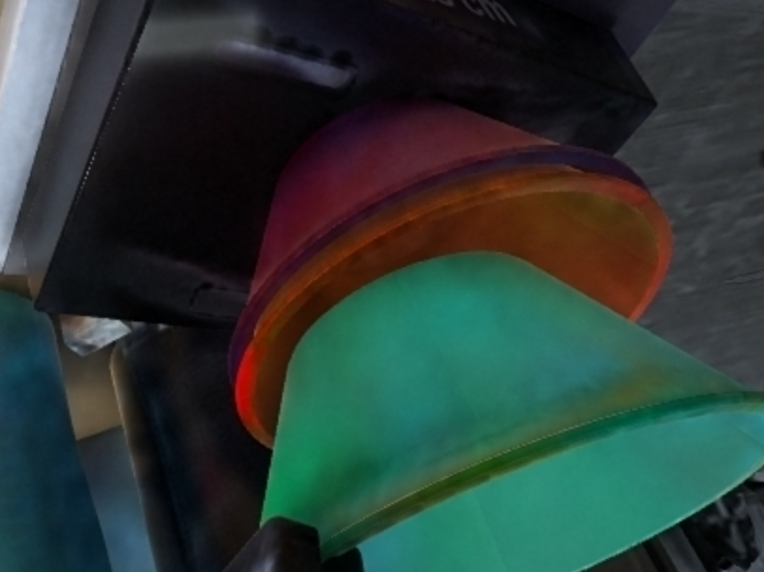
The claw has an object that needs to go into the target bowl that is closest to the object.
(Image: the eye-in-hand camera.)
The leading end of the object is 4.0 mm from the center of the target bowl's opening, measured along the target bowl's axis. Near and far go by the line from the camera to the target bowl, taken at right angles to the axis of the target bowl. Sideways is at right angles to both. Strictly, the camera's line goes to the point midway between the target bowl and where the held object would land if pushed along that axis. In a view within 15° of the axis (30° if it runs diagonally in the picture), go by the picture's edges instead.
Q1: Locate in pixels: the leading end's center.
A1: (410, 329)
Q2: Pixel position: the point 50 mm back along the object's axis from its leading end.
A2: (500, 523)
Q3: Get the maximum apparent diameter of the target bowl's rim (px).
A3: 435 px
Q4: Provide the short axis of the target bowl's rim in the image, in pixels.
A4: 204 px
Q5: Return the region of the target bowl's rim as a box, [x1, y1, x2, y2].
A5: [254, 190, 656, 453]
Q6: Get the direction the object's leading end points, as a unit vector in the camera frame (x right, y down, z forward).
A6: [-0.30, -0.80, 0.52]
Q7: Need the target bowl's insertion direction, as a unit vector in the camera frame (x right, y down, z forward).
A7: [-0.29, -0.77, 0.57]
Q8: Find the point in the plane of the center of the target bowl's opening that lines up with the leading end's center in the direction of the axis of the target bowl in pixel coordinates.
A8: (404, 317)
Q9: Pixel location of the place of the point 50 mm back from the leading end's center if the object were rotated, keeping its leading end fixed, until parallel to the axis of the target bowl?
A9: (500, 518)
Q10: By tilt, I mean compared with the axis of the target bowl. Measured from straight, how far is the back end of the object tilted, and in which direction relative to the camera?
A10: 4°, away from the camera
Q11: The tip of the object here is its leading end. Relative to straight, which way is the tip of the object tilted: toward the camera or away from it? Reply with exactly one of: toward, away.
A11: toward
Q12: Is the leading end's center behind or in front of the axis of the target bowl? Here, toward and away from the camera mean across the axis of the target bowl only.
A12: In front
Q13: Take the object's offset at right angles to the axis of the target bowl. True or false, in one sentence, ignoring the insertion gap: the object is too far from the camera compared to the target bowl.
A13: False, it is not too far from the camera.
